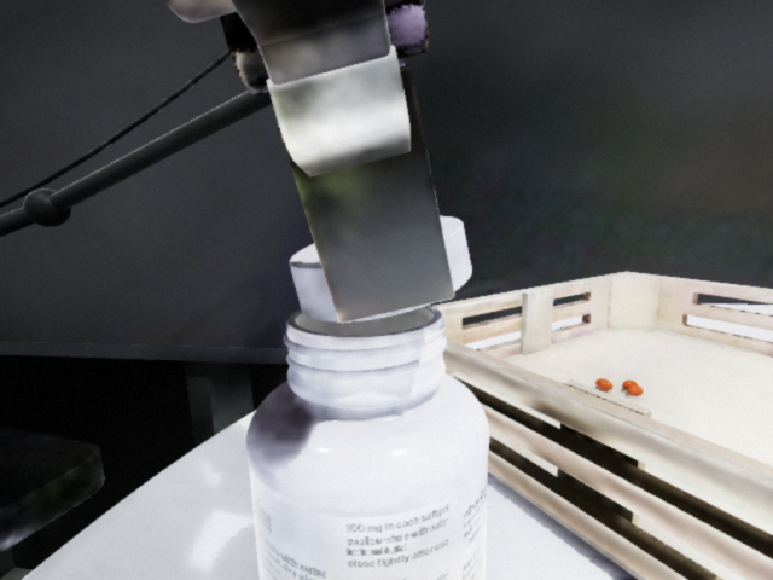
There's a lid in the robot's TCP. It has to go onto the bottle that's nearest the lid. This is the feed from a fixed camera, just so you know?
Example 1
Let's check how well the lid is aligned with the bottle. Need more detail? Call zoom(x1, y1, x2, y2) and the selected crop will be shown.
zoom(210, 80, 560, 430)
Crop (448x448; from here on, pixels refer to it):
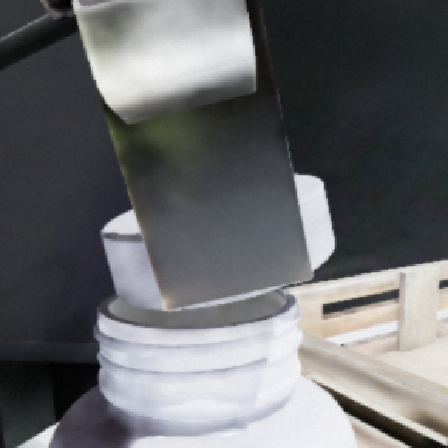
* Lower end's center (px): [224, 262]
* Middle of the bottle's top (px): [198, 299]
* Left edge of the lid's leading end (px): [117, 285]
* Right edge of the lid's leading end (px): [332, 238]
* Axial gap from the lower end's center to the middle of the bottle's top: 6.1 mm
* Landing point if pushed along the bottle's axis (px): [225, 295]

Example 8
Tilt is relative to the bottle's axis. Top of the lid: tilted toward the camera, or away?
Toward

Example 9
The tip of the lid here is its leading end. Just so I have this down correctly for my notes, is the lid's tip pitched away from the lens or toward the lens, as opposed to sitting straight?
Away

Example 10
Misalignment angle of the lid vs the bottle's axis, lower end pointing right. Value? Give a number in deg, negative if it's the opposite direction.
11

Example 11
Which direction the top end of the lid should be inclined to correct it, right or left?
It should be inclined to the right.

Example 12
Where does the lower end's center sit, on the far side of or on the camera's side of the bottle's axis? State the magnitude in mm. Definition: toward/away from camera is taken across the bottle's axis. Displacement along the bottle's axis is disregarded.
2.9 mm to the far side

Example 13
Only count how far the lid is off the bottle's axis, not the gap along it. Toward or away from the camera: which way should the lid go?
Toward the camera
